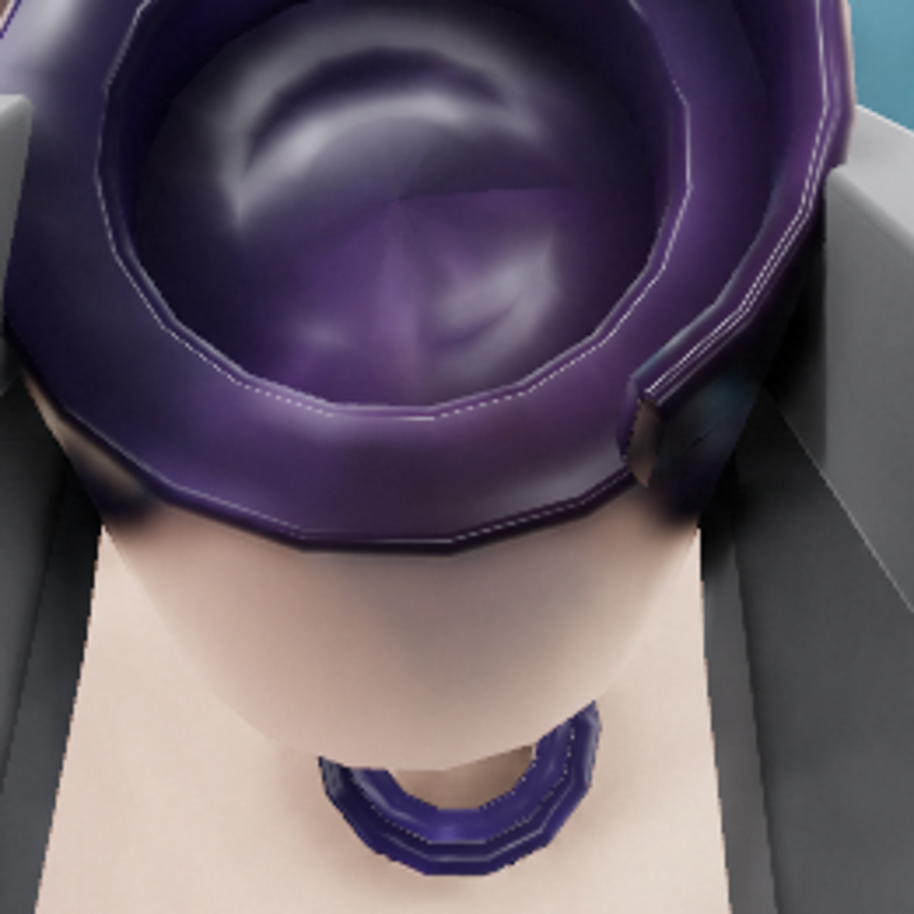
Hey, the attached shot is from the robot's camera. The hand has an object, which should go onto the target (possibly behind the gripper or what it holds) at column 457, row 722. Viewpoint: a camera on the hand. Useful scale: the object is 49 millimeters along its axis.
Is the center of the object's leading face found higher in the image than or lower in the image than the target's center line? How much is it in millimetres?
higher, 5.4 mm
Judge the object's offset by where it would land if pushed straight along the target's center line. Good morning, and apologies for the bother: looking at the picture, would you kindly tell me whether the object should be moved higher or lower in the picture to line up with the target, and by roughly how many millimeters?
Lower, by 5.4 mm
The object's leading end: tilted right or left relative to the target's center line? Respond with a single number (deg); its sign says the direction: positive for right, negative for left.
0
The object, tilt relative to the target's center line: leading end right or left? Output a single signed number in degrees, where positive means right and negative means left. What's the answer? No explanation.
0
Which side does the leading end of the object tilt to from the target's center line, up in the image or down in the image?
down
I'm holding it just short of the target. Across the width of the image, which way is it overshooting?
To the left.
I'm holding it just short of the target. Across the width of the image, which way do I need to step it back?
To the right.
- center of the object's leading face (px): (408, 493)
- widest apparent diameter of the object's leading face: 557 px
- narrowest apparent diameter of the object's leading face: 530 px
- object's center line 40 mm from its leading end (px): (395, 172)
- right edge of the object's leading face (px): (686, 494)
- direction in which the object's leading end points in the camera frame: [-0.03, 0.37, 0.93]
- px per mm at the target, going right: 11.7
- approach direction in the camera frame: [-0.03, 0.30, 0.95]
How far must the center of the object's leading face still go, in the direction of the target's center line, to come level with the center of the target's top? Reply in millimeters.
Unclear when looking along the axis: probably 52 to 70 mm. A look from the side would help.
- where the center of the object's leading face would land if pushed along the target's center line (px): (417, 658)
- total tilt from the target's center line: 5 degrees
